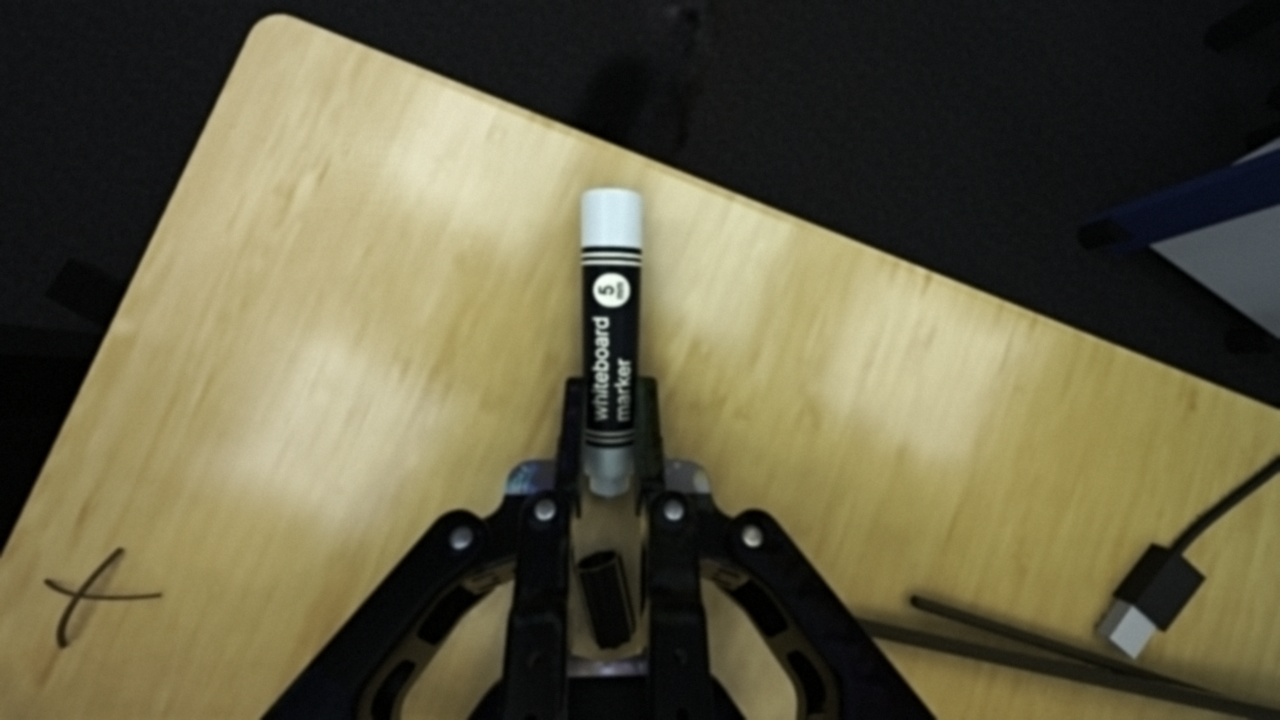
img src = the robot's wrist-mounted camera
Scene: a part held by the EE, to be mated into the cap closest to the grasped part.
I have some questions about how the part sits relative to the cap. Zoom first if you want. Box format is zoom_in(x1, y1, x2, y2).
zoom_in(520, 370, 800, 650)
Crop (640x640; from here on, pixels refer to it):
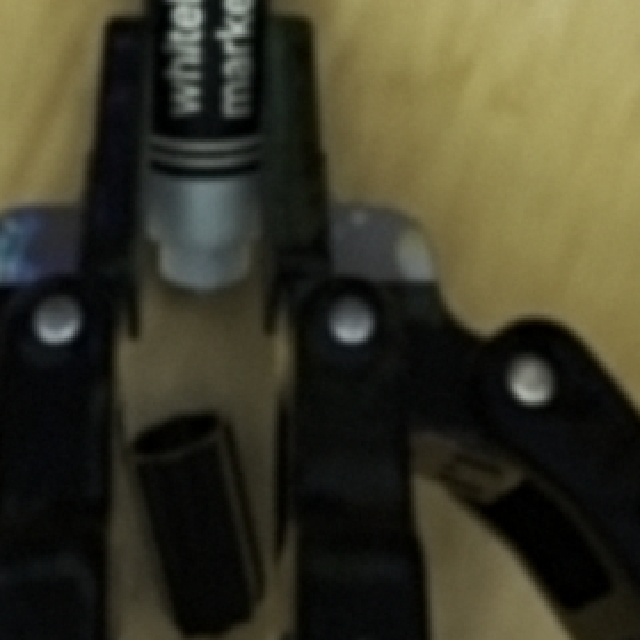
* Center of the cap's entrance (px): (175, 434)
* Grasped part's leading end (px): (204, 295)
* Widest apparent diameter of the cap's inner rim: 93 px
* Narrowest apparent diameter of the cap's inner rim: 33 px
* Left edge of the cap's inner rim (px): (130, 448)
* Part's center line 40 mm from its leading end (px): (206, 31)
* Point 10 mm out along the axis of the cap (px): (159, 367)
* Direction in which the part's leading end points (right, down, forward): [-0.02, 0.99, 0.15]
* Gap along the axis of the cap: 18.4 mm
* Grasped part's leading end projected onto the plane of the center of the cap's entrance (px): (234, 416)
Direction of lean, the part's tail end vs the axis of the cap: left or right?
Right
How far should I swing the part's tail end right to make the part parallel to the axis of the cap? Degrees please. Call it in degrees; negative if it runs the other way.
-13
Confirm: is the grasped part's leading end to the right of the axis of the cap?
Yes
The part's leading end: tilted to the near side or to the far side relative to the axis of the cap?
Far side
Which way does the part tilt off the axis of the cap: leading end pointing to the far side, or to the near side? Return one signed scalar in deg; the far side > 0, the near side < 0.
+13
